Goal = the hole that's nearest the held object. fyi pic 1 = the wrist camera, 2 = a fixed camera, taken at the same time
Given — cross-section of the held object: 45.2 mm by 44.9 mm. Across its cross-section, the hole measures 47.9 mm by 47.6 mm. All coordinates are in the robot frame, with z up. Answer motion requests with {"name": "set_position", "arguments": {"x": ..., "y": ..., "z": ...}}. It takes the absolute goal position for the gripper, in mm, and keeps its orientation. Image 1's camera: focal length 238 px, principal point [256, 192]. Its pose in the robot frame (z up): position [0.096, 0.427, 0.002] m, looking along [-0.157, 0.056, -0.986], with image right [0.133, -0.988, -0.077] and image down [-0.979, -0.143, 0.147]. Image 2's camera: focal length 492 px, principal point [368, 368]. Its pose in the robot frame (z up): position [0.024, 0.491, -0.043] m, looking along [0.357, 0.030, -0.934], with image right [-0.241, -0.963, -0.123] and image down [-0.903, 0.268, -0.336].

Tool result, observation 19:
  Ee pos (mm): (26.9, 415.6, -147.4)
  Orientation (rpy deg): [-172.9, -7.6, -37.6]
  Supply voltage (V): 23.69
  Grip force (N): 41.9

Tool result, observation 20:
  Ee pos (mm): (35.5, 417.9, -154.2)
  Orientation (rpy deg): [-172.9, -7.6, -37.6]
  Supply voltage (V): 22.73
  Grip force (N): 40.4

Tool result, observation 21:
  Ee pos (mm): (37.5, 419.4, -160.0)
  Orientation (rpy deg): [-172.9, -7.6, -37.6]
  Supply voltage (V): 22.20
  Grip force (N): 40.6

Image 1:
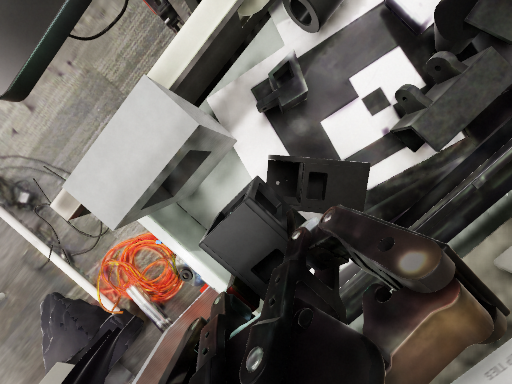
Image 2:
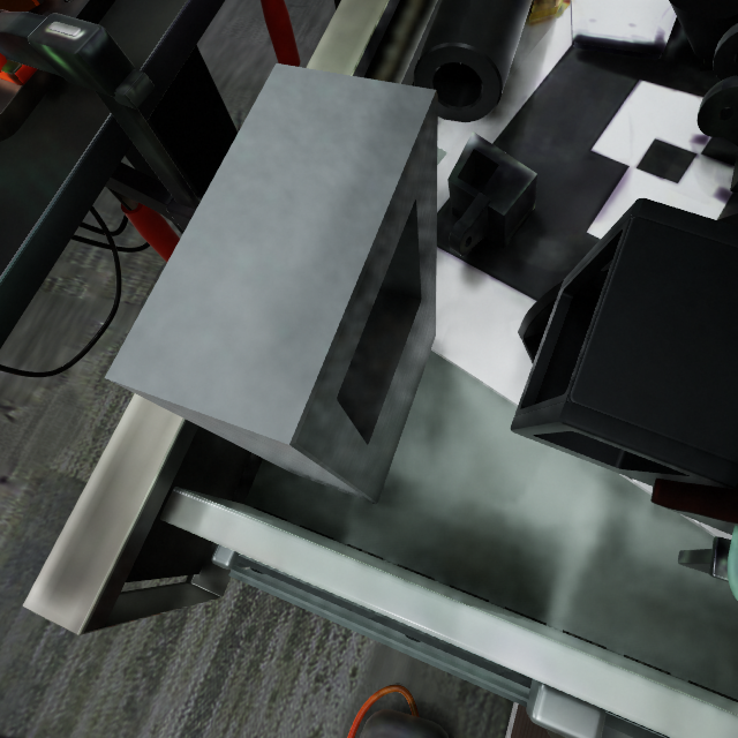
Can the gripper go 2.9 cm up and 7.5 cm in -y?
{"name": "set_position", "arguments": {"x": 37.5, "y": 344.4, "z": -131.0}}

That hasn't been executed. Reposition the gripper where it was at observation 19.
{"name": "set_position", "arguments": {"x": 26.9, "y": 415.6, "z": -147.4}}
